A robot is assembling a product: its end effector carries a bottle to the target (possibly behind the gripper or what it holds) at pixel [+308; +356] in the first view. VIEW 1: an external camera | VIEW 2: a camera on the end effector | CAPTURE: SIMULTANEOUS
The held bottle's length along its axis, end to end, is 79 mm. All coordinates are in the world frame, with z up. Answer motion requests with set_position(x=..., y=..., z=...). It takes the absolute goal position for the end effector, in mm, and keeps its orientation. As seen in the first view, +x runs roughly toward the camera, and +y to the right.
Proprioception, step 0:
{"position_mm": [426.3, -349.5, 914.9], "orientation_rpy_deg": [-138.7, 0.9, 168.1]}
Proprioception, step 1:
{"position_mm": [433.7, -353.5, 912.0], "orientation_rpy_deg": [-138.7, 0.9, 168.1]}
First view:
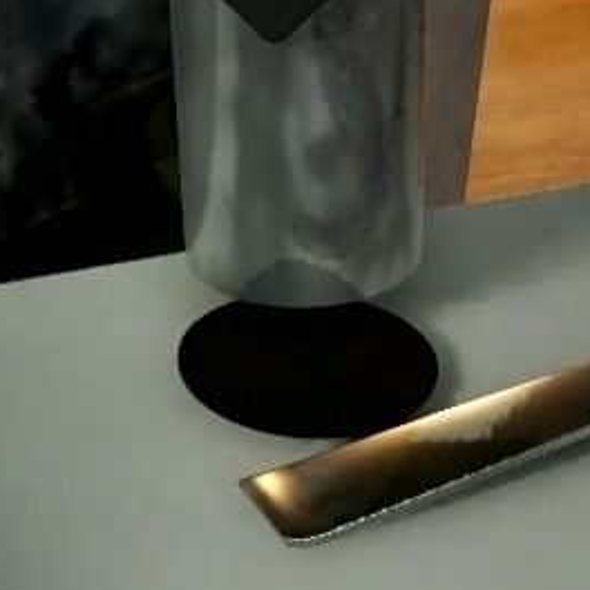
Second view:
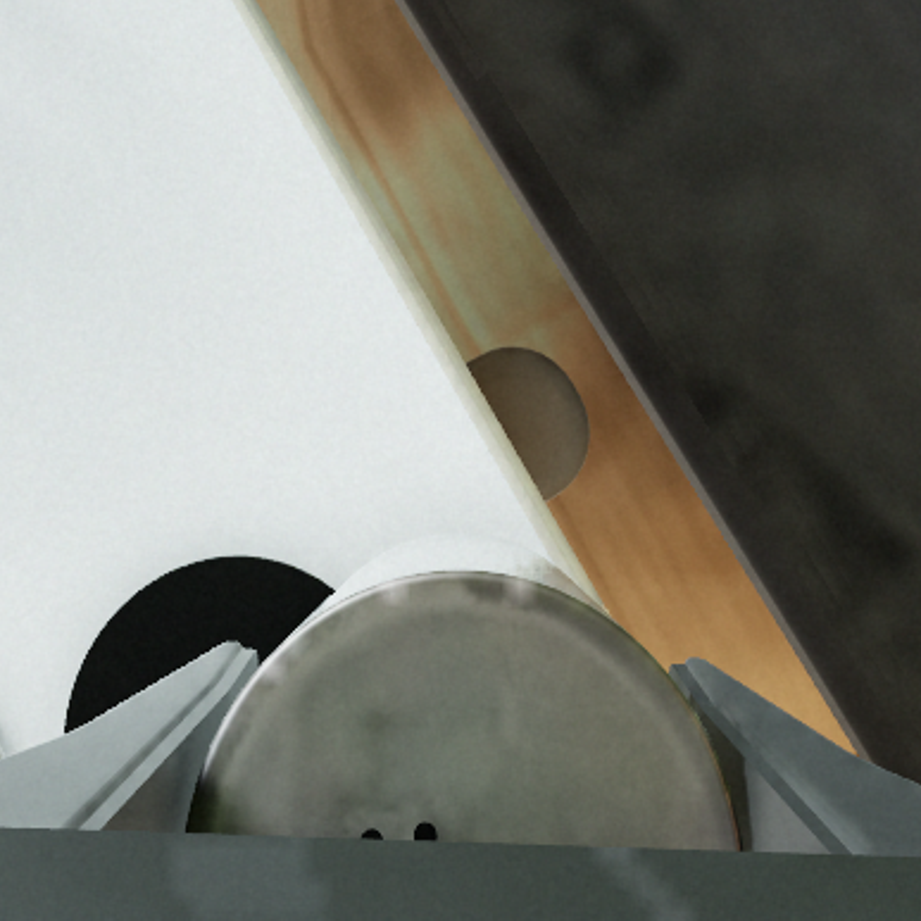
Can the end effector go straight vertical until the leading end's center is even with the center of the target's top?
set_position(x=433.7, y=-353.5, z=908.8)

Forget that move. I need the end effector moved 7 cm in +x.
set_position(x=503.7, y=-353.5, z=912.0)
